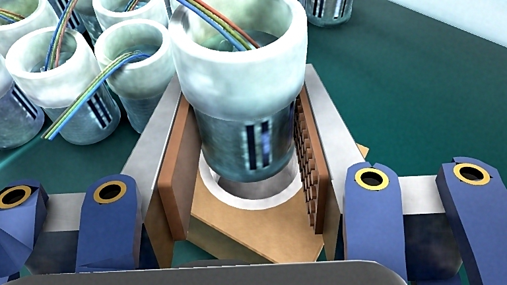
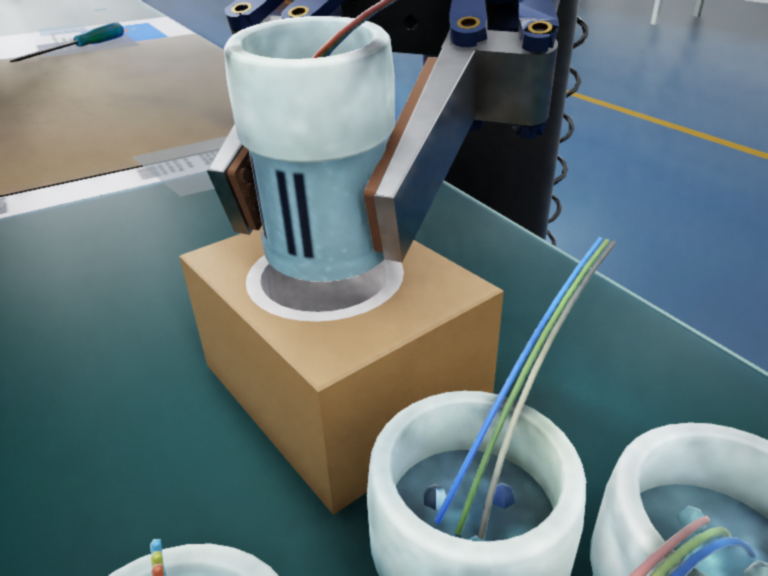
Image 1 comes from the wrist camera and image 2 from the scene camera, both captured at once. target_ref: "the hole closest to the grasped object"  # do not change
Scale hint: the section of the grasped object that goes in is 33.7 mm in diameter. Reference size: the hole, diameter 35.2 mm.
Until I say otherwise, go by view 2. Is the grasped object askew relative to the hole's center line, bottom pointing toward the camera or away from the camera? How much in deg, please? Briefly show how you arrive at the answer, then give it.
If it were straight, the grasped object would be seen about 60° from end-on
It's seen about 56° from end-on
Its top leans 60 - 56 = 4° toward the camera, so its bottom points away from the camera
Final answer: Away, 4°
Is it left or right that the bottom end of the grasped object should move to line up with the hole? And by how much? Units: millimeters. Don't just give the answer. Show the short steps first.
Bottom at (328, 244), hole at (325, 273)
Gap along the axis ≈ 9.8 mm
Pushed straight in, it lands at (331, 275)
Its miss has a component of 6.0 px right
Scale that way ≈ 3.66 px/mm
Offset = 6.0 / 3.66 = 1.6 mm
Final answer: Left, 1.6 mm
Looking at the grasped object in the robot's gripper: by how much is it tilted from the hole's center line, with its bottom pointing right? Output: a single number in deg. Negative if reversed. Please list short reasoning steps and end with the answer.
Bottom at (328, 244)
50 mm back along its center line: (308, 48)
If it were straight, that would be at (310, 44)
The difference has a component of 2.0 px left
At about 4.68 px/mm, that's 2.0 / 4.68 = 0.4 mm
Its top leans asin(0.4 / 50) = 0° that way
Final answer: 0
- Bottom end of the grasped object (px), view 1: (248, 144)
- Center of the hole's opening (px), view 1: (254, 158)
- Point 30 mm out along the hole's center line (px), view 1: (252, 109)
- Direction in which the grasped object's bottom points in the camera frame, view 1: [0.04, 0.62, 0.79]
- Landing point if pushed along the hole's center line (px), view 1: (249, 158)
